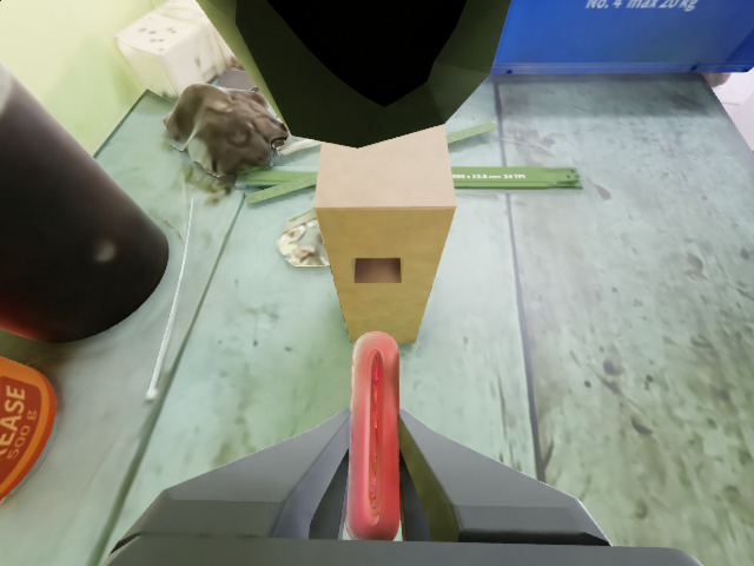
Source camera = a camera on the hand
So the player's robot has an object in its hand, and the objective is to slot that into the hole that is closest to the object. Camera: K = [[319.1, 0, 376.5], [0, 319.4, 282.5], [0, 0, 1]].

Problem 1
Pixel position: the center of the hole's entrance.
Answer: [377, 271]
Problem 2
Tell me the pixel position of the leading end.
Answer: [377, 335]
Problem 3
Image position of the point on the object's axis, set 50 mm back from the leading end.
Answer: [374, 483]
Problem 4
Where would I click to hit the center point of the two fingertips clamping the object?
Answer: [375, 425]
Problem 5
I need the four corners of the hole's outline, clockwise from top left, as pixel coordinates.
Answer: [350, 258], [404, 257], [401, 283], [354, 283]
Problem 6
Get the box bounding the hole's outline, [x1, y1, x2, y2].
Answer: [350, 257, 404, 283]
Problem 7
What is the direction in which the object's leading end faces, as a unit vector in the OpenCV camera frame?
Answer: [0.02, -0.94, 0.35]
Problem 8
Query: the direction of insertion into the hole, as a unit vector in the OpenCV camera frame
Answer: [0.00, -0.88, 0.48]
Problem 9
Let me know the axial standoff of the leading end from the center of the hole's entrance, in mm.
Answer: 29.7 mm
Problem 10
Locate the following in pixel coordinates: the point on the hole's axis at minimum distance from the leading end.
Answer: [377, 336]
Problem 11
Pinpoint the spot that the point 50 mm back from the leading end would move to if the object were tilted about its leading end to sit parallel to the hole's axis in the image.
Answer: [377, 487]
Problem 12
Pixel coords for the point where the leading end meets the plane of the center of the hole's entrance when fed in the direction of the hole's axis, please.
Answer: [377, 269]
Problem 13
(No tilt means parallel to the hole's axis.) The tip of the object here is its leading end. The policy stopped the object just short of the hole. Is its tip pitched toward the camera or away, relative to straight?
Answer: Its tip is pitched toward the camera.
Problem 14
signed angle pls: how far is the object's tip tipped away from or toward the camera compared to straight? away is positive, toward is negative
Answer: -8°
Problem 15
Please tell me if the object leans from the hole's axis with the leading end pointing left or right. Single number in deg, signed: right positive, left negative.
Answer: +1
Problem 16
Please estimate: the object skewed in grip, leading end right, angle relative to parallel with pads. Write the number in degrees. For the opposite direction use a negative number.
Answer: 0
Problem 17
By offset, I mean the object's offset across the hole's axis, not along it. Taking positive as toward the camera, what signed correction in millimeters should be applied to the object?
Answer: -1.6 mm
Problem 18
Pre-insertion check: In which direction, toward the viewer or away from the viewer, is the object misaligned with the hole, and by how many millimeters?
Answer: Toward the viewer, 1.6 mm
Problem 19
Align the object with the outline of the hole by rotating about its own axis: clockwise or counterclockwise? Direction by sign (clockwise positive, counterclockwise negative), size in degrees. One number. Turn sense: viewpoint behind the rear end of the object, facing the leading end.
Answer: +3
